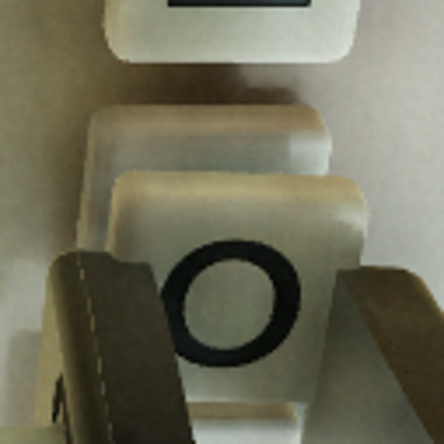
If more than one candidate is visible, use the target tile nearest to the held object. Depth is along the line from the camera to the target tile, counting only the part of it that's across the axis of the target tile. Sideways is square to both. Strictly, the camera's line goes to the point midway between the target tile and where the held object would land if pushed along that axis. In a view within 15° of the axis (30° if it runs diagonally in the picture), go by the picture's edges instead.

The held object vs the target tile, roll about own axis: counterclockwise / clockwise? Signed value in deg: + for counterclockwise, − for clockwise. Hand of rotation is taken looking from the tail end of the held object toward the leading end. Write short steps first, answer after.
Across its leading end, its midline runs from (102, 272) to (342, 279)
Matched to the target tile, that would run from (102, 273) to (343, 278)
So it's rolled about 0°
=> 0

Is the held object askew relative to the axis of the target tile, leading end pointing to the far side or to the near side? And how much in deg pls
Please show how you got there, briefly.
If it were straight, the held object would be seen about 38° from end-on
It's seen about 34° from end-on
Its tail end leans 38 - 34 = 4° to the near side, so its leading end points to the far side
=> far side, 4°

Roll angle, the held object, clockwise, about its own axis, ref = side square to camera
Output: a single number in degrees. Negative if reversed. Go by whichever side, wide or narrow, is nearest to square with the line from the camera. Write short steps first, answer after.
Across its leading end, its midline runs from (102, 272) to (342, 279)
Square to the camera, that would run from (106, 311) to (340, 239)
So it's rolled about 22° clockwise
=> 22

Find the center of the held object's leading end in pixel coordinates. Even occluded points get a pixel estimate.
(222, 276)

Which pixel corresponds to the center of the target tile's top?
(204, 232)

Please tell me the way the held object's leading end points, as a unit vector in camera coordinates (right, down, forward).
[0.00, -0.47, 0.88]

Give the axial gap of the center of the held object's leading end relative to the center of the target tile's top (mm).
6.2 mm

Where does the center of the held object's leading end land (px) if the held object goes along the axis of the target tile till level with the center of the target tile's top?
(205, 232)

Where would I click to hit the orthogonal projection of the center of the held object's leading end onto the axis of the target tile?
(221, 276)

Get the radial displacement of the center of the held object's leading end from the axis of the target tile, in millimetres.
0.1 mm
